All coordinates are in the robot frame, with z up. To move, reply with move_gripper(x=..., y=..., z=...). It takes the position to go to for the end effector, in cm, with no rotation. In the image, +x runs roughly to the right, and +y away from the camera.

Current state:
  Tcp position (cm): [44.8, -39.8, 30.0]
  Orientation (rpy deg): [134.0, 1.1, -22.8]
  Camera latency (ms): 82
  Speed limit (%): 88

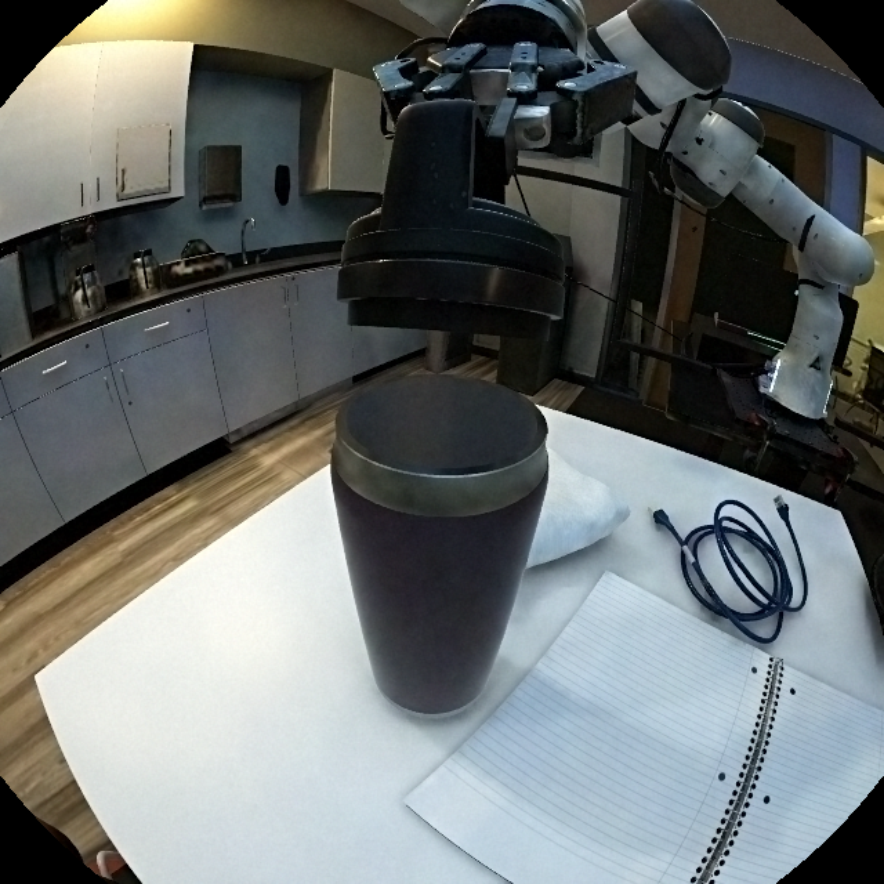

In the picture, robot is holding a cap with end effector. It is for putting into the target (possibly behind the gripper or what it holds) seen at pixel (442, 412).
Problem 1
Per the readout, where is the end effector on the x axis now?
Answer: 44.8
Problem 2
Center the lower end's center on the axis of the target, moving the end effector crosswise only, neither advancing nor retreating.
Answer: move_gripper(x=44.7, y=-40.3, z=30.0)
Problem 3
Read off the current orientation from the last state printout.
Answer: [134.0, 1.1, -22.8]
